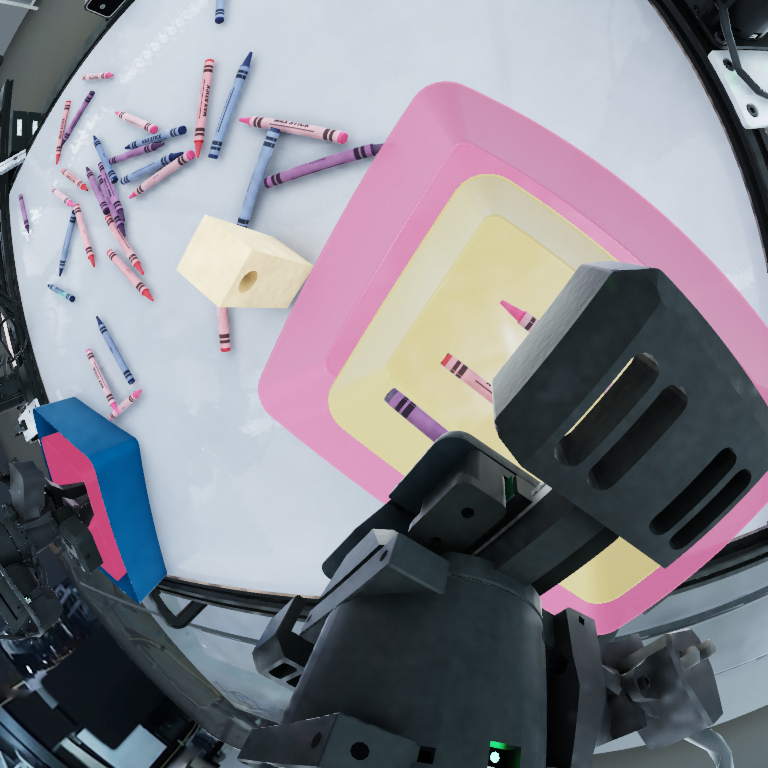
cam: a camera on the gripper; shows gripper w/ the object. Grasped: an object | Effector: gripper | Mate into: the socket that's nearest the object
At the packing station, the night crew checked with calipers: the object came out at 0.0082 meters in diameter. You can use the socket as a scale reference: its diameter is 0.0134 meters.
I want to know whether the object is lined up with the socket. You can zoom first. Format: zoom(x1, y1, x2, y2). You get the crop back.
zoom(170, 180, 490, 500)
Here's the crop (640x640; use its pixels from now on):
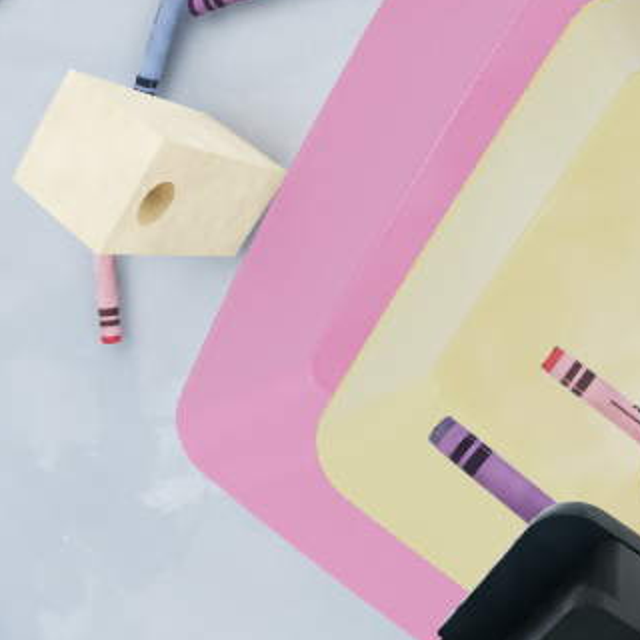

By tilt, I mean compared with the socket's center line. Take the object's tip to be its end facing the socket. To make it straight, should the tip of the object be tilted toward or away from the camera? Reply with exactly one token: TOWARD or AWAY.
TOWARD

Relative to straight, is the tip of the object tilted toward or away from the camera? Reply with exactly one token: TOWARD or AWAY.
AWAY

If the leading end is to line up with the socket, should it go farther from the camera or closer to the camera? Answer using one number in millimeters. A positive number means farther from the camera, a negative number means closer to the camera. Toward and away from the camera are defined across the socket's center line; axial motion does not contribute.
-3.5

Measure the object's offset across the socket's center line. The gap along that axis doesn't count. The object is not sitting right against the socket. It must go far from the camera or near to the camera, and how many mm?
Near to the camera, by 3.5 mm.
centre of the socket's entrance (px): (156, 203)
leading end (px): (437, 427)
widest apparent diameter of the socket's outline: 52 px
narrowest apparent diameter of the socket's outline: 26 px
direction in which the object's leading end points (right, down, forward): [-0.76, -0.63, 0.16]
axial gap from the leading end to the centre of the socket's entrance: 92.6 mm
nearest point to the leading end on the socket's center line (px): (436, 427)
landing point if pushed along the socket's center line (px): (161, 207)
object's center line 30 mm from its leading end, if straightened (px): (537, 506)
